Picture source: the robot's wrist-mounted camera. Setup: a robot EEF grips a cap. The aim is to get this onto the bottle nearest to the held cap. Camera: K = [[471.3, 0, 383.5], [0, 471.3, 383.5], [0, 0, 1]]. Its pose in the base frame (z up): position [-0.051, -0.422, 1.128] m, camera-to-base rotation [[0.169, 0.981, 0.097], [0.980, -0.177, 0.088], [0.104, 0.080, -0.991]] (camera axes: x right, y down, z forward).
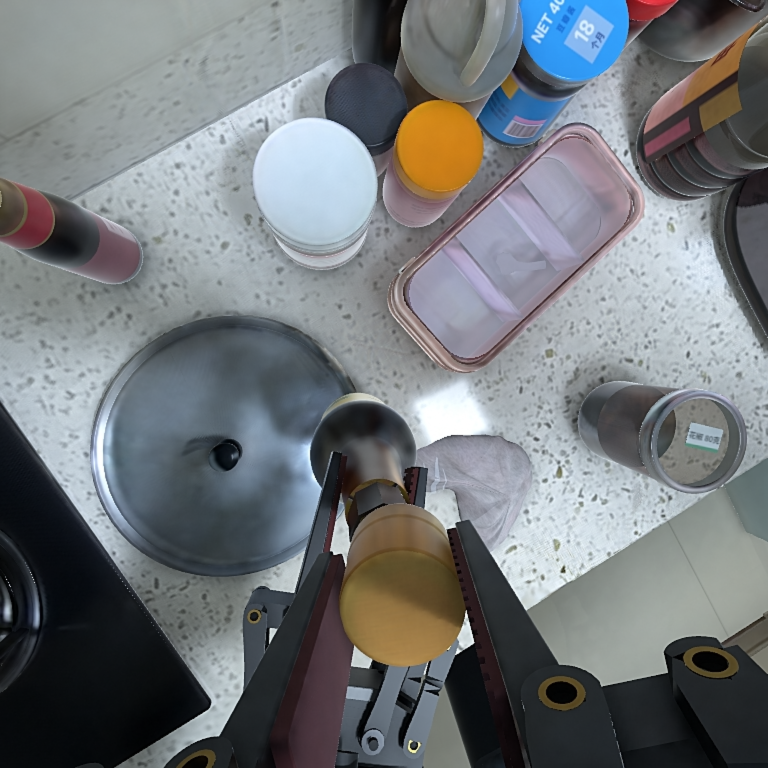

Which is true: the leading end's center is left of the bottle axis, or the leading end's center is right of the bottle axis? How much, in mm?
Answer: Right, 4.0 mm

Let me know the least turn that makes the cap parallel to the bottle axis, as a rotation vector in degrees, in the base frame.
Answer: [-8, -2, 0]
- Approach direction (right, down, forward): [-0.10, -0.08, 0.99]

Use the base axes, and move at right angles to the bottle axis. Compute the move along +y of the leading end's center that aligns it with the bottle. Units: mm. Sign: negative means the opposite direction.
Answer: -3.1

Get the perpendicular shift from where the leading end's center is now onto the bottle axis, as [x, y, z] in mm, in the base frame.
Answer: [8.8, -3.1, 0.0]

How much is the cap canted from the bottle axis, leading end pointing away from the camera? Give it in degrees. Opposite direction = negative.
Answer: -1.1
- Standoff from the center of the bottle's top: 33.1 mm
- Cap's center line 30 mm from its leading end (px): (402, 605)
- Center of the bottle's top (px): (385, 537)
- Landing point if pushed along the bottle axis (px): (389, 514)

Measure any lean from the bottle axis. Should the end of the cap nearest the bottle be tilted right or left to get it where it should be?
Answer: left

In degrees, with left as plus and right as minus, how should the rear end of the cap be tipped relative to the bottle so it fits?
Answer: -7.7°
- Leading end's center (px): (400, 550)

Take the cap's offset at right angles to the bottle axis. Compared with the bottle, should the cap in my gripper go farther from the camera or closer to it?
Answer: It should go farther from the camera.
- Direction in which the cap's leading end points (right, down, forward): [0.02, -0.14, 0.99]
